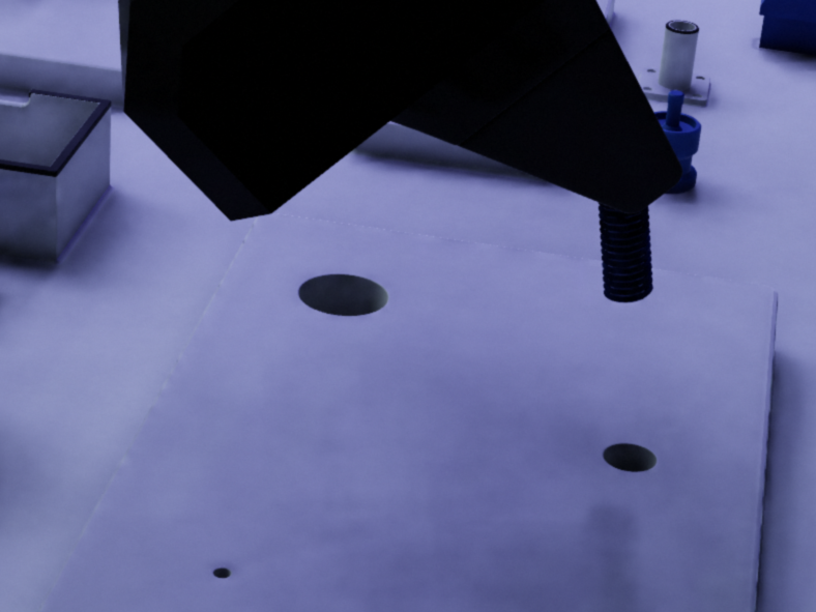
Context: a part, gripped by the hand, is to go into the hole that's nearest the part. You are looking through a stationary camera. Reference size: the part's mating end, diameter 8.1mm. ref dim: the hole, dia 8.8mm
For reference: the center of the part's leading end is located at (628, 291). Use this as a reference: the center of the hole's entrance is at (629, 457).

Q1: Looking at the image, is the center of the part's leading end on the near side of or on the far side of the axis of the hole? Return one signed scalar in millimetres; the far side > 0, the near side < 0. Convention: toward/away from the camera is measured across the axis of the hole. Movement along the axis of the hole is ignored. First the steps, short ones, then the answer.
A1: Bottom at (628, 291), hole at (629, 457)
Gap along the axis ≈ 31.0 mm
Pushed straight in, it lands at (606, 452)
Its miss has a component of 0.9 px to the far side
Scale that way ≈ 2.98 px/mm
Offset = 0.9 / 2.98 = 0.3 mm
Final answer: 0.3

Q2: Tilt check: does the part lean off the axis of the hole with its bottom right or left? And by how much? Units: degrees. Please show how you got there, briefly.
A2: Bottom at (628, 291)
10 mm back along its center line: (625, 237)
If it were straight, that would be at (636, 236)
The difference has a component of 10.5 px left
At about 6.18 px/mm, that's 10.5 / 6.18 = 1.7 mm
Its back end leans asin(1.7 / 10) = 10° that way, so its bottom points right
Final answer: 10° right
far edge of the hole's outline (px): (631, 443)
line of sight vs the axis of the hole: 59°
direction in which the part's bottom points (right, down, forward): [0.08, 0.85, 0.51]
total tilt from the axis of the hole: 10°
